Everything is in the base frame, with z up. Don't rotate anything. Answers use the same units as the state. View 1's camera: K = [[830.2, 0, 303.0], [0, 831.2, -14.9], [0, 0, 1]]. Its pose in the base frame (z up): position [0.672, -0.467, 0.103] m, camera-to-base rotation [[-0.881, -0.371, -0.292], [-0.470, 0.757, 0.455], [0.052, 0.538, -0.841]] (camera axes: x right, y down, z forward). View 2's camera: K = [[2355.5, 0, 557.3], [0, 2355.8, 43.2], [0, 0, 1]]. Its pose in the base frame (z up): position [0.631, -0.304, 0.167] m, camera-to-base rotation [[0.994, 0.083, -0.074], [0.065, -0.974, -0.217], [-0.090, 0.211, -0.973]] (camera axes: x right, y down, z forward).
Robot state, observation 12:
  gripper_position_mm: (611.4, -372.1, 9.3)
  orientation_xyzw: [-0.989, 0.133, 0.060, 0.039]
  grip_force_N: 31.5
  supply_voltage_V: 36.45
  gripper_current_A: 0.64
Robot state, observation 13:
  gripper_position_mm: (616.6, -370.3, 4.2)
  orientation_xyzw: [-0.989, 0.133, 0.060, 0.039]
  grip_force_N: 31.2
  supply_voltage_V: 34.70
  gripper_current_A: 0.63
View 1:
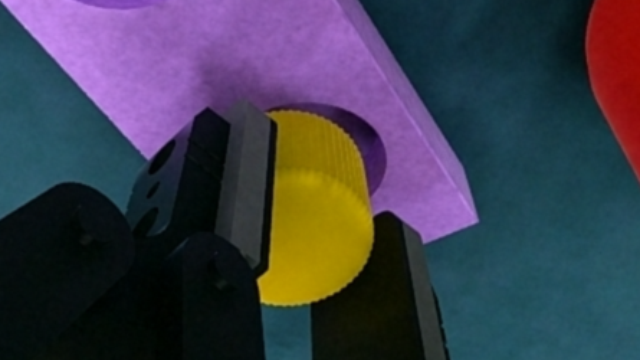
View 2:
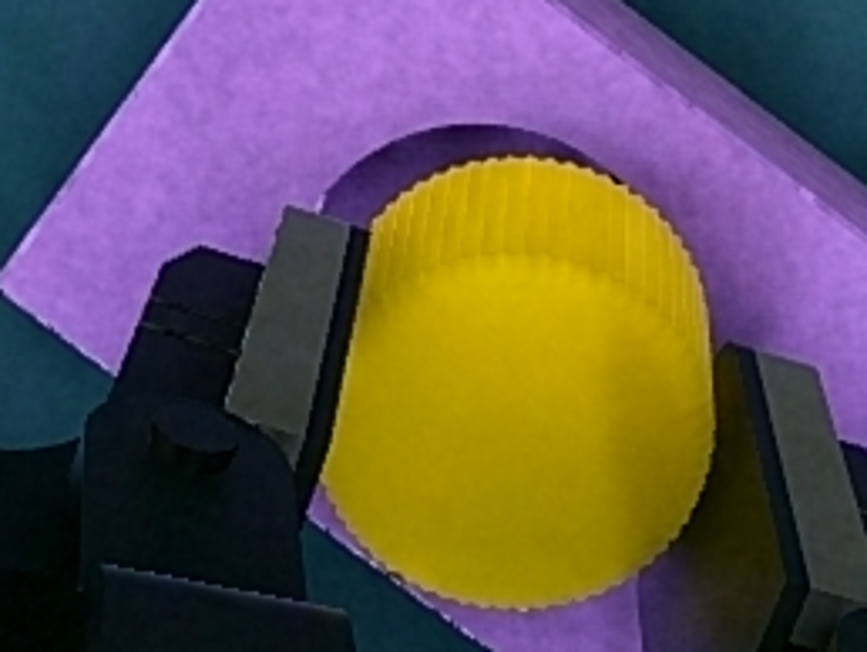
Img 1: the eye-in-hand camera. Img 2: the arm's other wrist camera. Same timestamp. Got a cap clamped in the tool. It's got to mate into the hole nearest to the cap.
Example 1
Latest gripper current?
0.63 A
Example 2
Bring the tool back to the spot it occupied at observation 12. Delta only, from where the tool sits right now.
(-5.2, -1.8, 5.1)
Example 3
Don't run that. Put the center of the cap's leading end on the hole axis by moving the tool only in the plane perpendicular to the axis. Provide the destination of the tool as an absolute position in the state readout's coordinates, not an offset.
(613.1, -371.0, 4.2)
